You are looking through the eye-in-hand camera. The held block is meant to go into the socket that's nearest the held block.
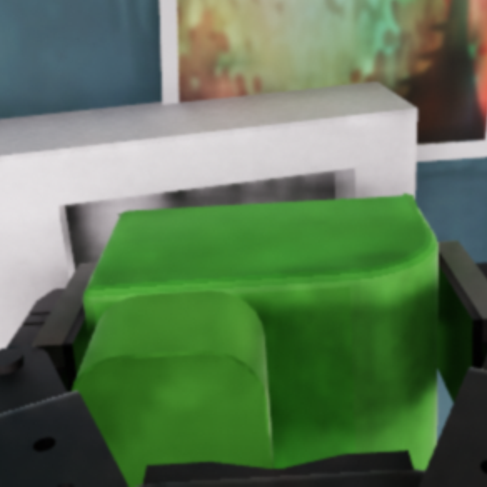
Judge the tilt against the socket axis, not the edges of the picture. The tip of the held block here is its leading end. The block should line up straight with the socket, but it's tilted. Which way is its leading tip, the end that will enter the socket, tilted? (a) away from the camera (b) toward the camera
a
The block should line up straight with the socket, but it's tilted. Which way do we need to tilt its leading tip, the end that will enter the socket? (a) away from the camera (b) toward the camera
b
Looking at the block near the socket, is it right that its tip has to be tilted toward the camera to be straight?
Yes
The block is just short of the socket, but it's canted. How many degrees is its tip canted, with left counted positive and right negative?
-9.9°
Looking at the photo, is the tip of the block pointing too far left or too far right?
It's pointing too far right.
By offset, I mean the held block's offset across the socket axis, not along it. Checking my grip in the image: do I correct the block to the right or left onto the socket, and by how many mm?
Left, 10 mm
